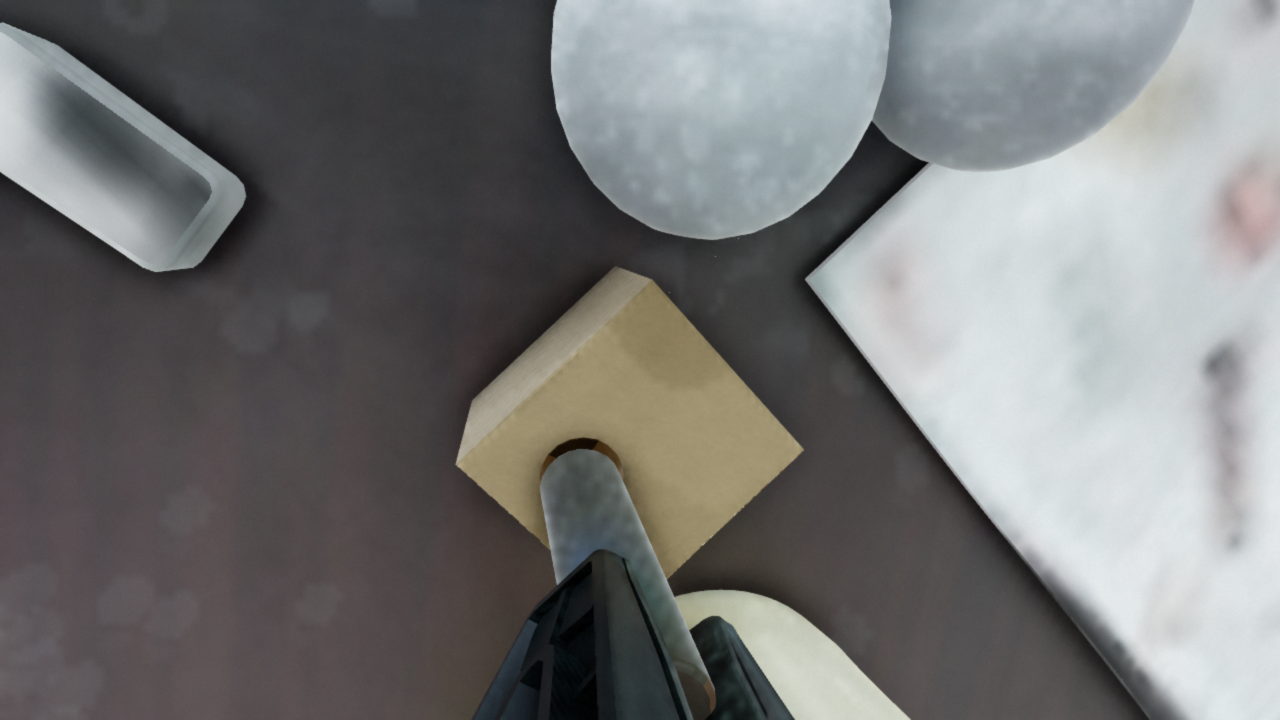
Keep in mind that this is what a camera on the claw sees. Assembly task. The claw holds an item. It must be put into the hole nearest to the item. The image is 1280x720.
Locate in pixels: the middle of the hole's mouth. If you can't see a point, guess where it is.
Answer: (581, 478)
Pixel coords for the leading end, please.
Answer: (580, 484)
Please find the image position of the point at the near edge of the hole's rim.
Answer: (571, 439)
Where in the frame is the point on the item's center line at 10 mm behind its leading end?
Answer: (589, 515)
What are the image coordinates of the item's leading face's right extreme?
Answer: (618, 472)
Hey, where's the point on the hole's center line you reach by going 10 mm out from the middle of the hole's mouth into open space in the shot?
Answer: (588, 502)
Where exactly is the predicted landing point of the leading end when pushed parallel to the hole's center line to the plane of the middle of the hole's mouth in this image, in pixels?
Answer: (578, 477)
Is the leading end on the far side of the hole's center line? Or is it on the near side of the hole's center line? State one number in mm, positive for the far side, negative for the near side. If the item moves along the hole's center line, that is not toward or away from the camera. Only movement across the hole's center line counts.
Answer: -0.2
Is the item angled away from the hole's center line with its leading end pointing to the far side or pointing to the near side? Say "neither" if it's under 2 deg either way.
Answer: Near side
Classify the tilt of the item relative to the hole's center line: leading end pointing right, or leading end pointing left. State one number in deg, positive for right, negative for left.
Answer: -1
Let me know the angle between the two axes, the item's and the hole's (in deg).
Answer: 6
